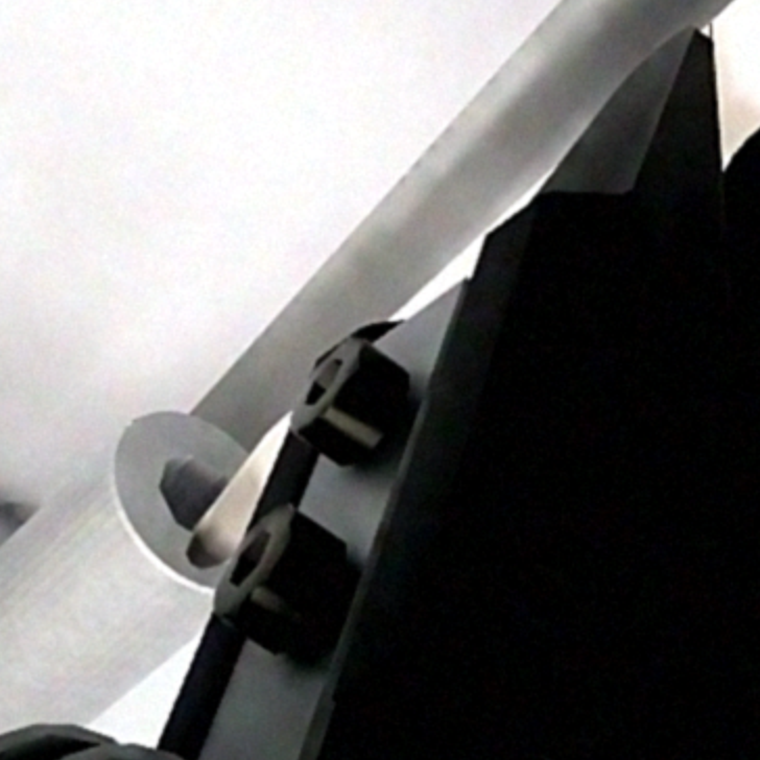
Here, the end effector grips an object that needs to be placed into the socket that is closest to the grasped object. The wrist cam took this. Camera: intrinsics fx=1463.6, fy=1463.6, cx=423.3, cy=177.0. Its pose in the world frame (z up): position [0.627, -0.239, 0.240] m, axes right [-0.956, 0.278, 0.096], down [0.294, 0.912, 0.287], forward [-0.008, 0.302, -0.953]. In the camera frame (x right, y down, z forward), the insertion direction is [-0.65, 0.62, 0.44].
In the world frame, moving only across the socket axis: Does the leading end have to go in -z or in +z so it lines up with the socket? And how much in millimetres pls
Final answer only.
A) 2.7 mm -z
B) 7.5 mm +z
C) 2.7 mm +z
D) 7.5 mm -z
D
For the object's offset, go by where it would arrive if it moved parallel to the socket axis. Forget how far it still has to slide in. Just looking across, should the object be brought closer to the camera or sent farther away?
farther away
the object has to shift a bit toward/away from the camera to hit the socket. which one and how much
away, 7.0 mm
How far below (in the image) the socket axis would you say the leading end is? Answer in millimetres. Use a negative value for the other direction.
3.9
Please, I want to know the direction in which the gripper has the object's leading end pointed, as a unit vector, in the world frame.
[0.79, 0.53, -0.30]
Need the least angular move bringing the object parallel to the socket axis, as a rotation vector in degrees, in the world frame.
[0, 0, -1]
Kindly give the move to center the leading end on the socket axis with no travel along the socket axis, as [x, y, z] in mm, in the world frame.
[-1.5, -2.2, -7.5]
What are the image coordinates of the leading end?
(198, 556)
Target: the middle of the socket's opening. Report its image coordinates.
(201, 497)
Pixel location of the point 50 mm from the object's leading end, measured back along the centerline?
(578, 216)
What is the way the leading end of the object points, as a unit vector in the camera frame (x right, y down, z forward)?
[-0.64, 0.63, 0.44]
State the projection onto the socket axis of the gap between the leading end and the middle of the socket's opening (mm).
1.4 mm
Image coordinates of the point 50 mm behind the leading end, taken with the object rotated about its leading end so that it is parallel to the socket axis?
(585, 223)
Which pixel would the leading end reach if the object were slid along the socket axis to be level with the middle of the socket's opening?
(189, 564)
